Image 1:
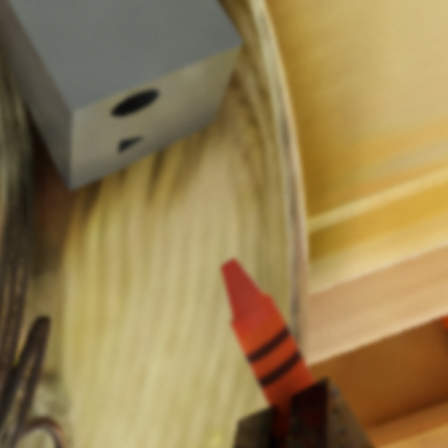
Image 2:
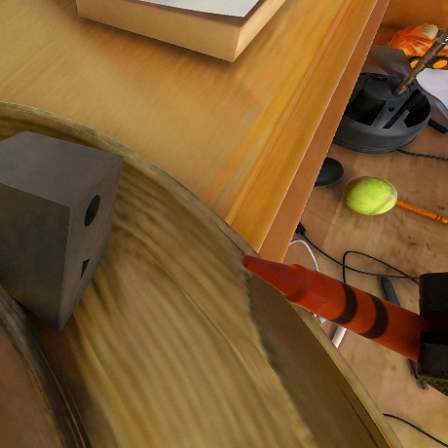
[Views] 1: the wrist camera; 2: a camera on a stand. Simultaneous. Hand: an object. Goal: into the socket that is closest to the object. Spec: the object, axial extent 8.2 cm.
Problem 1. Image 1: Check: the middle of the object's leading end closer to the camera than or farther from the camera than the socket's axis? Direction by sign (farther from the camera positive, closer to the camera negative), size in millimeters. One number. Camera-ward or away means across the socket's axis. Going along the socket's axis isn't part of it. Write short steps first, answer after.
Image 1: leading end at [226, 260], socket at [135, 103]
Image 2: leading end at [243, 259], socket at [92, 210]
Let g be the gap along the axis, d the offset away from image 1's camera, and s the offset to the right in image 1
s ≈ -0.1 mm
In image 1 it looks 32.2 mm out along the axis: 0.93 g + 0.36 d = 32.2
In image 2 it looks -0.4 mm across the axis (down is positive): 0.64 d - 0.77 s = -0.4
Solving: g = 34.9 mm, d = -0.7 mm
Answer: -0.7
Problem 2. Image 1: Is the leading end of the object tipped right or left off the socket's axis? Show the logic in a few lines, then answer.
Leading end at [226, 260]
20 mm back along its center line: [276, 361]
If it were straight, that would be at [283, 357]
The difference has a component of 8.0 px left
At about 5.77 px/mm, that's 8.0 / 5.77 = 1.4 mm
Its rear end leans asin(1.4 / 20) = 4° that way, so its leading end points right
Answer: right
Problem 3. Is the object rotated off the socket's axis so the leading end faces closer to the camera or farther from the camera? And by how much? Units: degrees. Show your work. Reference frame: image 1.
If it were straight, the object would be seen about 80° from end-on
It's seen about 85° from end-on
Its rear end leans 85 - 80 = 5° farther from the camera, so its leading end points closer to the camera
Answer: 5° closer
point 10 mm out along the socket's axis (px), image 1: [161, 147]
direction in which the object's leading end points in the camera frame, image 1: [-0.46, -0.88, 0.11]
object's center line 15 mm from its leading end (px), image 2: [323, 295]
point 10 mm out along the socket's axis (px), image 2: [130, 223]
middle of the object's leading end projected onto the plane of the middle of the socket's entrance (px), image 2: [92, 208]
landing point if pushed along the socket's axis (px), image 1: [134, 102]
